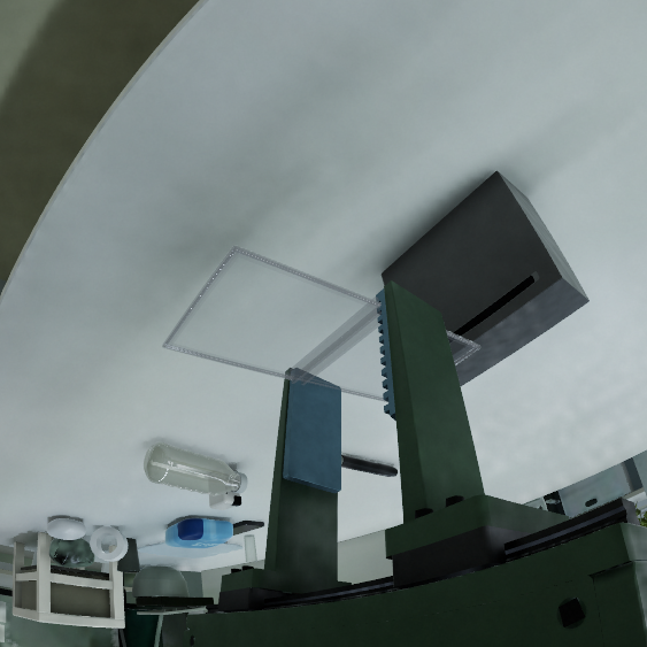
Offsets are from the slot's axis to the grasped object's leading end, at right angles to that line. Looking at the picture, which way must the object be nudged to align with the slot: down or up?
Up
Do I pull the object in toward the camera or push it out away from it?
Pull it in toward the camera, 8.2 mm.
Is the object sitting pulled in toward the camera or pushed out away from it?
Pushed out away from the camera, 8.2 mm.
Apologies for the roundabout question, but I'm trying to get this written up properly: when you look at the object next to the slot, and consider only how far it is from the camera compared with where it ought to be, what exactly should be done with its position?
Move it closer to the camera
